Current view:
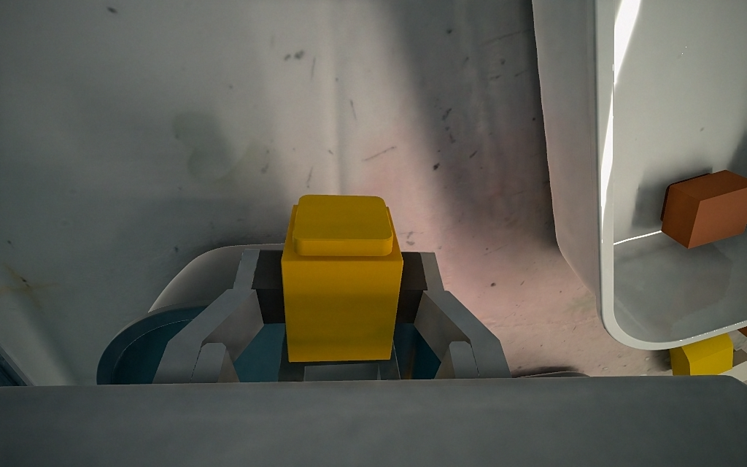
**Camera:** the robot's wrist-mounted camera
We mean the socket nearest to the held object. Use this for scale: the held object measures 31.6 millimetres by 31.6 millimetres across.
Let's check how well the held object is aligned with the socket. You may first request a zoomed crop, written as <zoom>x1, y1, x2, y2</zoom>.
<zoom>150, 57, 560, 467</zoom>
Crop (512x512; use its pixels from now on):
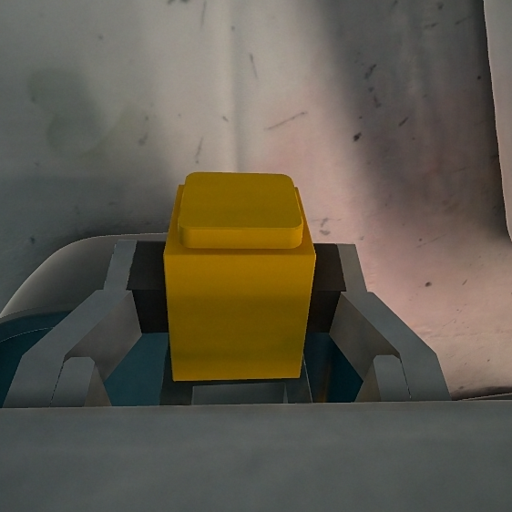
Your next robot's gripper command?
Shift the held object 0.0018 m to the right. Then push it straight in.
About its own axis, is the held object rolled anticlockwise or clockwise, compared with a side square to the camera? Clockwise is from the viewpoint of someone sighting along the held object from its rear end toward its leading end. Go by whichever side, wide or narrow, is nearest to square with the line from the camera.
anticlockwise
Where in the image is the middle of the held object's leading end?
(236, 333)
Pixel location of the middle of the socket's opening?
(240, 425)
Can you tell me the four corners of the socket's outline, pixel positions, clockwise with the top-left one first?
(192, 386), (285, 382), (297, 472), (186, 479)
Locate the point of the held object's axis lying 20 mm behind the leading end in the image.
(238, 276)
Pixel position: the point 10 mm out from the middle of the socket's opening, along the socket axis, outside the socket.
(241, 405)
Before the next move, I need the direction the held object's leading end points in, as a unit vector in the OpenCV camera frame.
[-0.07, 0.85, 0.52]
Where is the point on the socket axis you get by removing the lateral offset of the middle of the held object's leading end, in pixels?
(243, 334)
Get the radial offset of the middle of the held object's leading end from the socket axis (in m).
0.0018 m
